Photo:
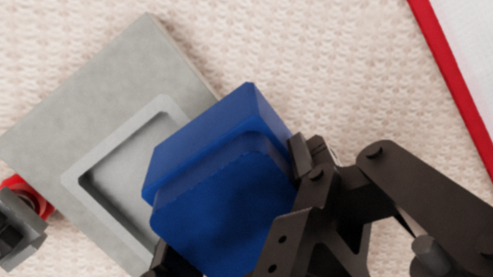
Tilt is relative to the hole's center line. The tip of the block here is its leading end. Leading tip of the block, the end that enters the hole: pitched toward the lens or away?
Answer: Toward the lens
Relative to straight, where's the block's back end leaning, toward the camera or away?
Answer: It's leaning away from the camera.
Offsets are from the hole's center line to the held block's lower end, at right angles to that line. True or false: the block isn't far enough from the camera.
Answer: True
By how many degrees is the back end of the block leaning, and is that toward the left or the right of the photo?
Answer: 2.8°, toward the left.
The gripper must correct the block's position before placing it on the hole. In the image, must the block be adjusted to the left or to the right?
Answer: To the left
